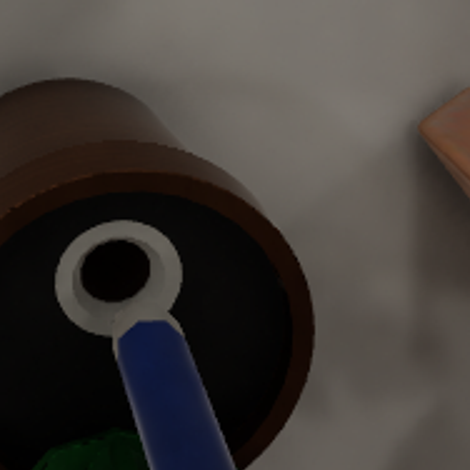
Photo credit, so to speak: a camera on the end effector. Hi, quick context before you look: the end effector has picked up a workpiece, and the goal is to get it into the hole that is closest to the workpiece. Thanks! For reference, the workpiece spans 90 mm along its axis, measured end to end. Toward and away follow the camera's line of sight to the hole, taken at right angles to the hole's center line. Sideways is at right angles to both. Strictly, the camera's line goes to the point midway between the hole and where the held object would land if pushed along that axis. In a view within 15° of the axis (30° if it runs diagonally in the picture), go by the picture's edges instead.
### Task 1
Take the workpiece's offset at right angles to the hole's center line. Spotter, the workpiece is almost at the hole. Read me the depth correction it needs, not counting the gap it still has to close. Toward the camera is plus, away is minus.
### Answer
-7.3 mm

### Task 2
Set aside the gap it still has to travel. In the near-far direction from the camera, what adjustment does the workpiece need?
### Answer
Move it farther from the camera.

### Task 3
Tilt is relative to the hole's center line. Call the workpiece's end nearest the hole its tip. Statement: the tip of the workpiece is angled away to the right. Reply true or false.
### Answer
true

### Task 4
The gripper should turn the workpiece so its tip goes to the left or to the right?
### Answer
So the tip goes to the left.
